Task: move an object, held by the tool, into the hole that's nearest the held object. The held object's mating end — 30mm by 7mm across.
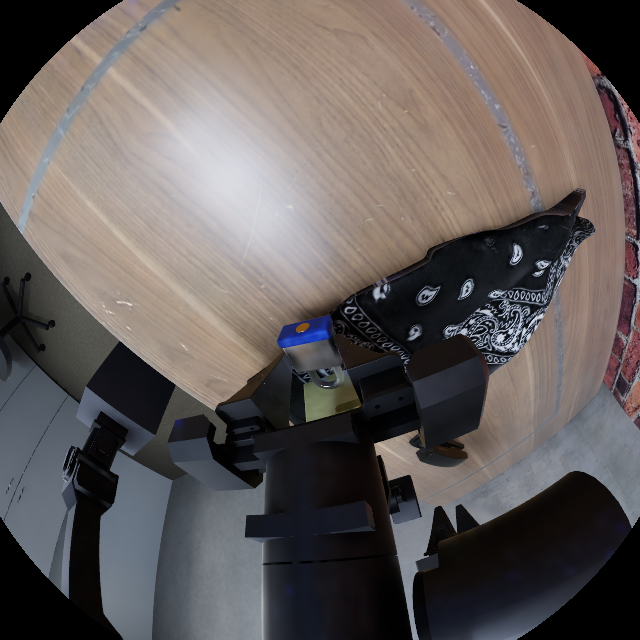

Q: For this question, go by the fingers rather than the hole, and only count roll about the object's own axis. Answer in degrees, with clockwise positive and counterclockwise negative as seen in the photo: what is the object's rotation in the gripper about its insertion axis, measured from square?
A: +12°
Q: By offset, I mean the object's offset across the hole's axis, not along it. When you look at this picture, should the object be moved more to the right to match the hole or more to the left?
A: right
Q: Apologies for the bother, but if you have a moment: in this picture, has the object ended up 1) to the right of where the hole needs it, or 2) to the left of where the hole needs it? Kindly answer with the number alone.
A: 2
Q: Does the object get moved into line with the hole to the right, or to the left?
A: right
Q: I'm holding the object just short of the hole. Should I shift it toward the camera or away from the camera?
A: I should shift it toward the camera.
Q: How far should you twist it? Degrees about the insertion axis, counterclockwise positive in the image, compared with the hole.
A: +14
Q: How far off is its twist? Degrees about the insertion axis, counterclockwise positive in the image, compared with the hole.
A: -14
